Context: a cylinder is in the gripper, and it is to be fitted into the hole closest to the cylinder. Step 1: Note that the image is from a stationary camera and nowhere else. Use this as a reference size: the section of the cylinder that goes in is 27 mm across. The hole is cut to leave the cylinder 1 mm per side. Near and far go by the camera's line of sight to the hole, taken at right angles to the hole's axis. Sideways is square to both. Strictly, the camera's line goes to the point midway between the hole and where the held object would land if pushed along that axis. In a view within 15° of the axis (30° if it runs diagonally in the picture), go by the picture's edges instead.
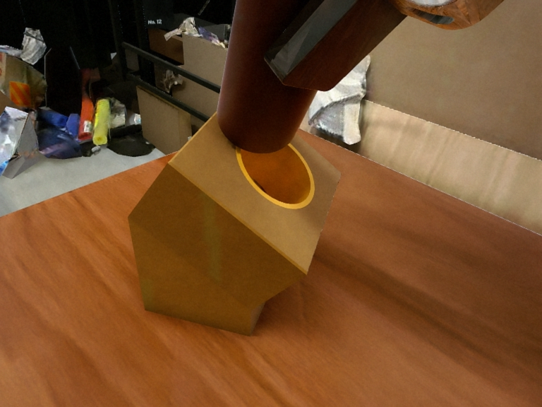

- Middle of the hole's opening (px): (277, 167)
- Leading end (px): (257, 117)
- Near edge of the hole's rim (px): (259, 188)
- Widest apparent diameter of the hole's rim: 86 px
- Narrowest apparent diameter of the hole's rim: 50 px
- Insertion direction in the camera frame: [-0.58, 0.51, 0.64]
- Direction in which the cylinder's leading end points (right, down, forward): [-0.22, 0.37, 0.90]
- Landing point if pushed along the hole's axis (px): (246, 130)

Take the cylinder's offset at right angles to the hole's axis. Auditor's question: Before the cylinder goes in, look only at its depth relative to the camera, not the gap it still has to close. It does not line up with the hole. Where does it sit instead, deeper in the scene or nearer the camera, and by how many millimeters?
Deeper in the scene, 3 mm

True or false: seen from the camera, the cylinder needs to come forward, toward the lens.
True

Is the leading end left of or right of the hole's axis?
Left

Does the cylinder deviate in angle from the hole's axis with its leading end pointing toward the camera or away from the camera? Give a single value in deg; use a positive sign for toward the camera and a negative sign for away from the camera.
-25.0

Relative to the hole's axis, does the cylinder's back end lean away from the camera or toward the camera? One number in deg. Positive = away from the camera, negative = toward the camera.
-25.0
